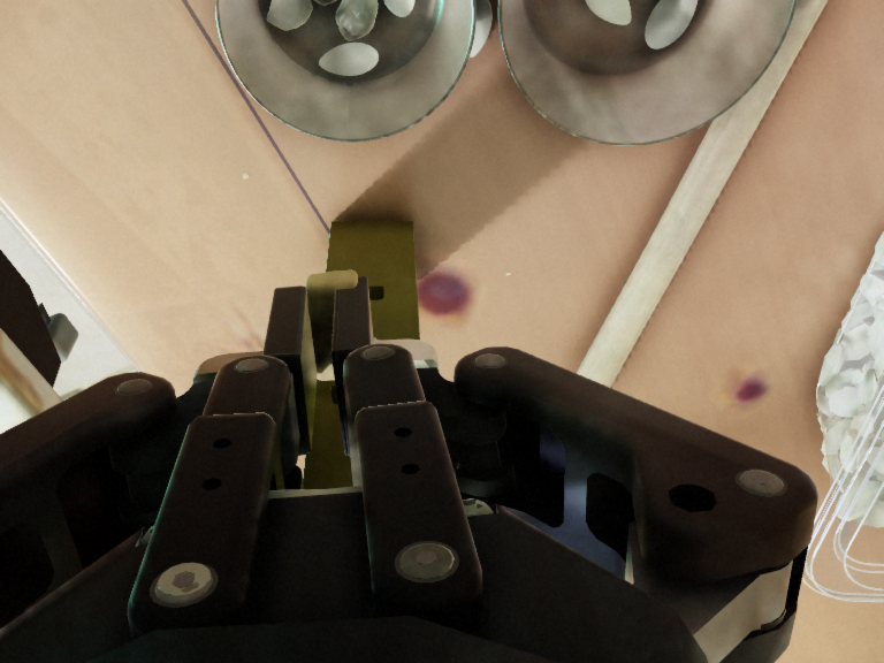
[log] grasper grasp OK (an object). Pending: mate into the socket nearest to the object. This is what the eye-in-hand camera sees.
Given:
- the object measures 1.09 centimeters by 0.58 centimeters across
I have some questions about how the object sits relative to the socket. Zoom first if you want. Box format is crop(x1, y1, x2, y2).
crop(250, 250, 460, 460)
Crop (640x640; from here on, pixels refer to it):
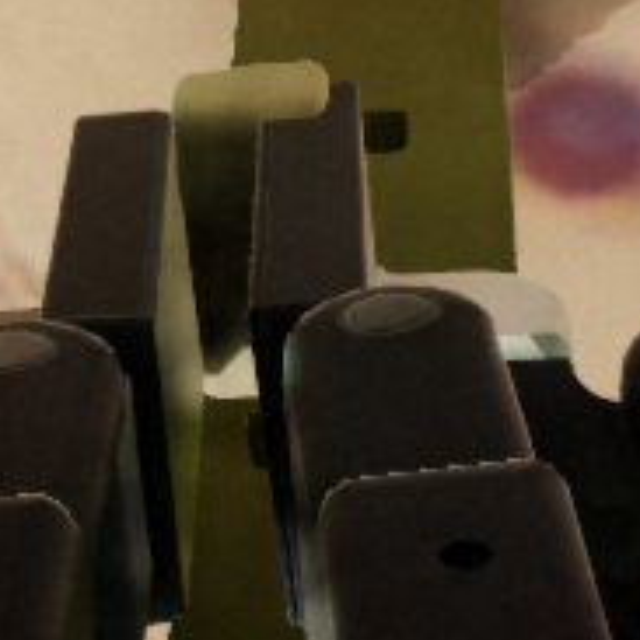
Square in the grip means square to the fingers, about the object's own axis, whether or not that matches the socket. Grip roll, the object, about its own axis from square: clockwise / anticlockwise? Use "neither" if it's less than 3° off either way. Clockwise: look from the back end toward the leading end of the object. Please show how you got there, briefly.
Across its leading end, its midline runs from [200, 386] to [336, 389]
Square in the fingers, that would run from [199, 392] to [336, 383]
So it's rolled about 8° clockwise
Answer: clockwise
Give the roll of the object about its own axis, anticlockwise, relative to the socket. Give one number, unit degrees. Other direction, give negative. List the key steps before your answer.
Across its leading end, its midline runs from [200, 386] to [336, 389]
Matched to the socket, that would run from [199, 389] to [336, 386]
So it's rolled about 5° clockwise
Answer: -5
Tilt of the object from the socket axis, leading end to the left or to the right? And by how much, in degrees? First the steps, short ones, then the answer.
Leading end at [268, 388]
20 mm back along its center line: [251, 164]
If it were straight, that would be at [255, 161]
The difference has a component of 4.1 px to the left
At about 14.46 px/mm, that's 4.1 / 14.46 = 0.3 mm
Its back end leans asin(0.3 / 20) = 1° that way, so its leading end points to the right
Answer: right, 1°
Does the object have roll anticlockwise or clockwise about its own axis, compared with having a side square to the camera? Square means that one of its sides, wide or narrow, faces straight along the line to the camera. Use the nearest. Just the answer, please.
clockwise
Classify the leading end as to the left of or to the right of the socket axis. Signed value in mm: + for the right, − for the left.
-4.1
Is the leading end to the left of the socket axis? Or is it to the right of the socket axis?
left
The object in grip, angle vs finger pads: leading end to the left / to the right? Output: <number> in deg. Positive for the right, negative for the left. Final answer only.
-1
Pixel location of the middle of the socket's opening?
[326, 441]
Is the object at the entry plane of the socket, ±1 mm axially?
no
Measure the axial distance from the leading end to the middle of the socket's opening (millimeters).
5.3 mm
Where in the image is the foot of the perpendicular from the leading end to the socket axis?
[324, 386]
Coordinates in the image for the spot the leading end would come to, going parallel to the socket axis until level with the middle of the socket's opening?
[271, 443]
